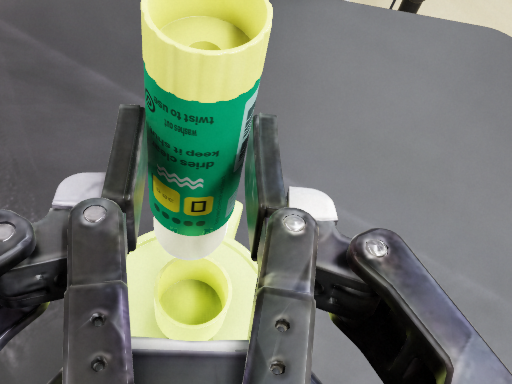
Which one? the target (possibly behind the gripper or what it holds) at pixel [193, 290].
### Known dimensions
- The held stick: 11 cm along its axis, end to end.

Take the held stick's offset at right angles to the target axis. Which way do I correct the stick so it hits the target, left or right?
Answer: right
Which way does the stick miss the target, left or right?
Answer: left
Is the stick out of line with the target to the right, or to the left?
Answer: left
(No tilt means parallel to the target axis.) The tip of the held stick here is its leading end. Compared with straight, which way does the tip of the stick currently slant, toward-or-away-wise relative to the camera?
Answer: Toward the camera
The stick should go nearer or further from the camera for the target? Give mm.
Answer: Nearer, 18 mm.
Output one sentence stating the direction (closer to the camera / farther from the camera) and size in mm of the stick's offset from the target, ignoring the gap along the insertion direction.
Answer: The stick is 18 mm farther from the camera.
